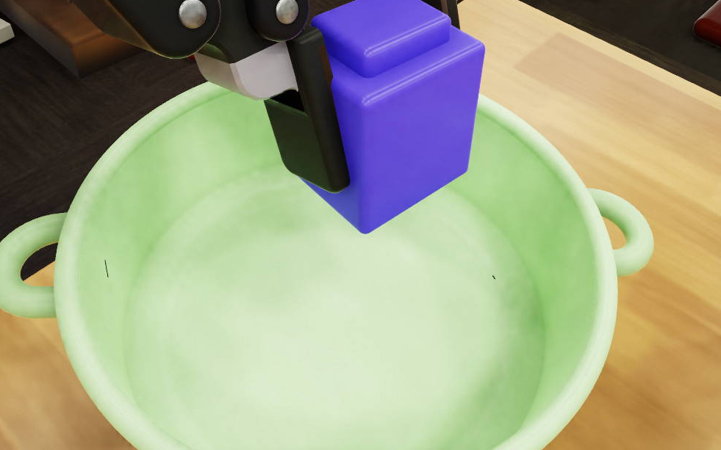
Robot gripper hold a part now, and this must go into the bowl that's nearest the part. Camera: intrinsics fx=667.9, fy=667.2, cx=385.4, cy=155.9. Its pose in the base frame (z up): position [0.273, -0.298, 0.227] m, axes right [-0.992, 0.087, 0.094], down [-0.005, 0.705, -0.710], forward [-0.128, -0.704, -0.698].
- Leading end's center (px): [377, 171]
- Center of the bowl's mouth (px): [347, 219]
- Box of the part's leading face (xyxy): [285, 114, 470, 240]
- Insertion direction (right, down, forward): [-0.09, 0.71, 0.70]
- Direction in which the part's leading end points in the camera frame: [-0.03, 0.75, 0.66]
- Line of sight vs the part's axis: 47.2°
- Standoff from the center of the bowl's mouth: 24 mm
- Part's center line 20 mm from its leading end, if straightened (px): [385, 112]
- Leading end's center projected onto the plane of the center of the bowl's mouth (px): [370, 229]
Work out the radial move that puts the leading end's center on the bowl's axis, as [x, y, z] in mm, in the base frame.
[6.5, -3.8, 0.0]
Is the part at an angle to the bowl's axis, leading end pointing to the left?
No
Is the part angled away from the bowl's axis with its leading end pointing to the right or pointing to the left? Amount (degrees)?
Right, 4.1°
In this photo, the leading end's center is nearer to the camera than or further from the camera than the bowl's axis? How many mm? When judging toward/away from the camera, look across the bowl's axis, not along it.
Nearer, 3 mm
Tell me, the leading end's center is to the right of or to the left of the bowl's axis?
Right
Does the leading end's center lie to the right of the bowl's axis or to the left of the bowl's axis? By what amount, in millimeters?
Right, 7 mm
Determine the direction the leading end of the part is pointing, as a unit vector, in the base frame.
[-0.06, 0.06, -1.00]
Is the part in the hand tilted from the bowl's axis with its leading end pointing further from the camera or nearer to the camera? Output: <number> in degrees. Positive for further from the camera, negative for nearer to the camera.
-2.8
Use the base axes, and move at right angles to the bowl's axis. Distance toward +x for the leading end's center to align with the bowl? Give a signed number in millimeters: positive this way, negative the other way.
+7
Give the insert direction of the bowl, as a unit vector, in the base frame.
[0.00, 0.00, -1.00]
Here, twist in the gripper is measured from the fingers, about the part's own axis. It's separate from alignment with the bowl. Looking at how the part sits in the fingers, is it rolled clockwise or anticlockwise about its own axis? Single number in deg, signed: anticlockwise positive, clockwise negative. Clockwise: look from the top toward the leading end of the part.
-2.7
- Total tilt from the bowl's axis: 4.9°
